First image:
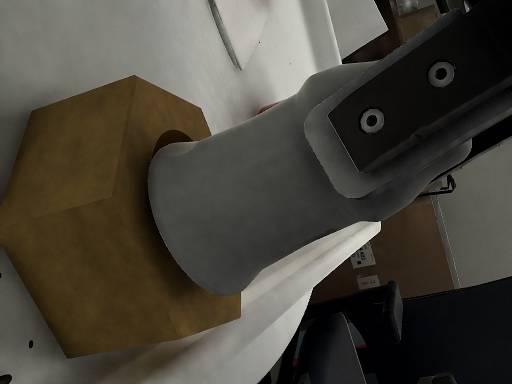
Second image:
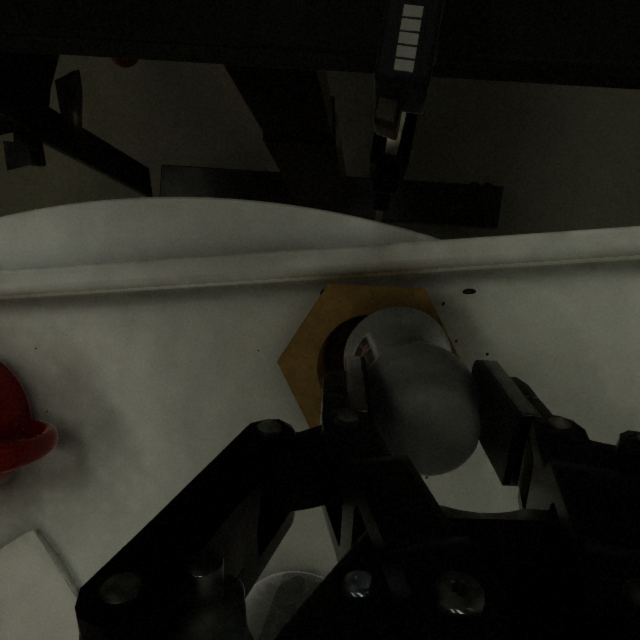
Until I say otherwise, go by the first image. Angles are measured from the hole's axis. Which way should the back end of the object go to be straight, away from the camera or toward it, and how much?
Away from the camera, 4 degrees.
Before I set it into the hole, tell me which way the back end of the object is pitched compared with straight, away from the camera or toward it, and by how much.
Toward the camera by 4°
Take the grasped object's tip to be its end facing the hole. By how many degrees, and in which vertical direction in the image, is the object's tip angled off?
11° down
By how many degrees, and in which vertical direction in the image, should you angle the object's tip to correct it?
11° up
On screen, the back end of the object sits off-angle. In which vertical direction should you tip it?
Down
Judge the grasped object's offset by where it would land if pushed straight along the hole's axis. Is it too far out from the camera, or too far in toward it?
Too far in toward the camera, 11.1 mm.
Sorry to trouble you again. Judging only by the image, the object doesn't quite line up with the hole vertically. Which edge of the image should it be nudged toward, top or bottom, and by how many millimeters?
Top, 4.4 mm
